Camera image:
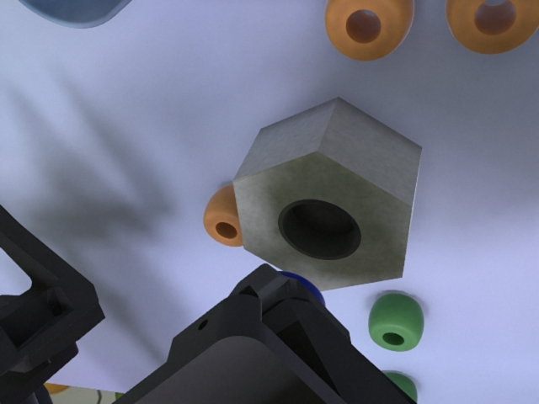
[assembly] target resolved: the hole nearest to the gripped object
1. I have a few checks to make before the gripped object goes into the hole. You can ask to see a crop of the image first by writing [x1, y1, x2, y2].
[240, 190, 420, 370]
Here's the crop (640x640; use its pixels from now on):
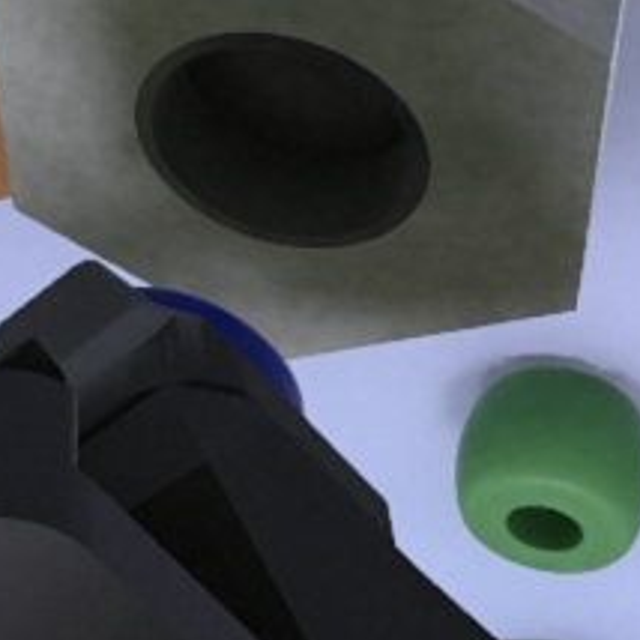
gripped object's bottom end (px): [200, 359]
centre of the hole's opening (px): [279, 145]
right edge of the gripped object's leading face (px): [306, 412]
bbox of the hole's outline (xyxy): [151, 45, 412, 237]
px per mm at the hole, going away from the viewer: 6.0
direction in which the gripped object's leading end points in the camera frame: [0.45, -0.65, 0.61]
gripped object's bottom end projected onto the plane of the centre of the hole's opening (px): [258, 185]
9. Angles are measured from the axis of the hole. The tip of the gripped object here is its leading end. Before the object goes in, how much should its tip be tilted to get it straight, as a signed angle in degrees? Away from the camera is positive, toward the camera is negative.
+4°
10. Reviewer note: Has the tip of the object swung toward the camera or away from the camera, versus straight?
The tip has swung 4° toward the camera.
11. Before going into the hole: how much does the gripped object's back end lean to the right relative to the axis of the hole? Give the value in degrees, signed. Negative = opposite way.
-9
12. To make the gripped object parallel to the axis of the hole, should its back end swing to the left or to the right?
right
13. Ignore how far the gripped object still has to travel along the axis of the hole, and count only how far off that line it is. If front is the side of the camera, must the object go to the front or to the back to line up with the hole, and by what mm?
To the front, 7.5 mm.
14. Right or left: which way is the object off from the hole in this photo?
It's off to the left.
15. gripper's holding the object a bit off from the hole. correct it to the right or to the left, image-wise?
to the right
